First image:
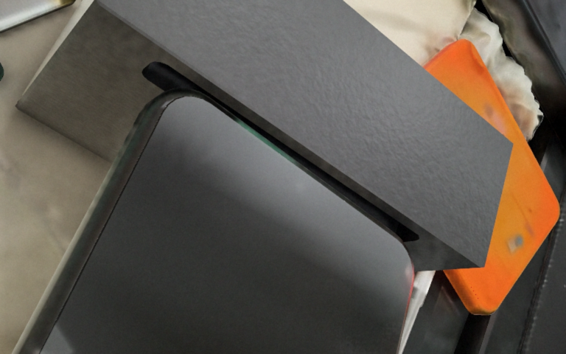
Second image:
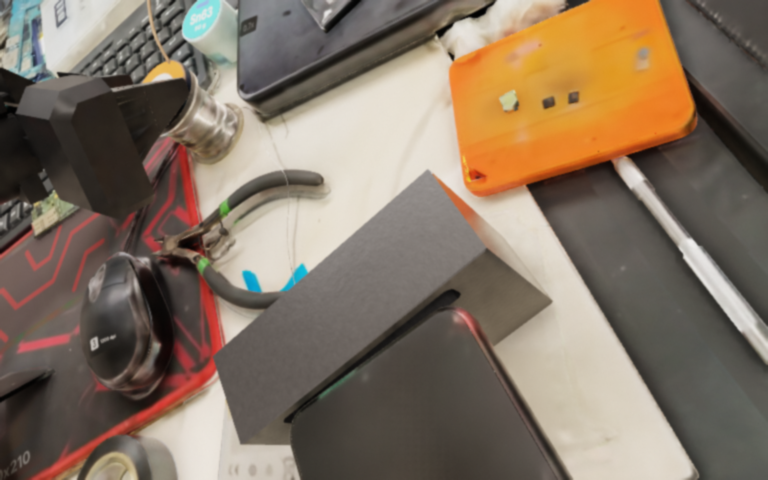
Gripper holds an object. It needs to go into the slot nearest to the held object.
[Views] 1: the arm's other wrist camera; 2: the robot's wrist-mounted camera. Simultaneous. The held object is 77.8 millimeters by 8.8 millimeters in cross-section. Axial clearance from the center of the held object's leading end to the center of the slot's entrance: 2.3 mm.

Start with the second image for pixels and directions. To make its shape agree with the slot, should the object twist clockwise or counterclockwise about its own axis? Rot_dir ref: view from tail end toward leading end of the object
Counterclockwise
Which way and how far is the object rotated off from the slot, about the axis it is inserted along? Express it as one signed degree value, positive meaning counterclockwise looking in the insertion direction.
-2.2°
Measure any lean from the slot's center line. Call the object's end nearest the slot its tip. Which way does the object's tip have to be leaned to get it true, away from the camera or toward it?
Toward
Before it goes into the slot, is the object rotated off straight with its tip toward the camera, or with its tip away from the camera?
It's rotated with its tip away from the camera.
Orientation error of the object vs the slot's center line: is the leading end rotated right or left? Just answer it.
Right
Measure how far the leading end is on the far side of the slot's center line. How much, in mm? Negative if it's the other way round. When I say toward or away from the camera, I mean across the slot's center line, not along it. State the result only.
-3
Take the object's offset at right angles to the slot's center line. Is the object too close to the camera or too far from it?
Too close
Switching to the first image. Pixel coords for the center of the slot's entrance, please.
(293, 163)
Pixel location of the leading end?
(302, 173)
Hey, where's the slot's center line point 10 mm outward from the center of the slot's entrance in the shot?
(278, 200)
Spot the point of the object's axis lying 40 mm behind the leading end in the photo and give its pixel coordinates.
(245, 338)
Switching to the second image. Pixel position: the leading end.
(370, 361)
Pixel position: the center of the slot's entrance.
(369, 360)
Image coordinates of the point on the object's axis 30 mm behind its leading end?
(405, 441)
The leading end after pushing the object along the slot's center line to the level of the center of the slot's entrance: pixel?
(368, 356)
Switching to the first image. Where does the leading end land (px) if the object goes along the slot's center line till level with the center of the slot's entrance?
(305, 164)
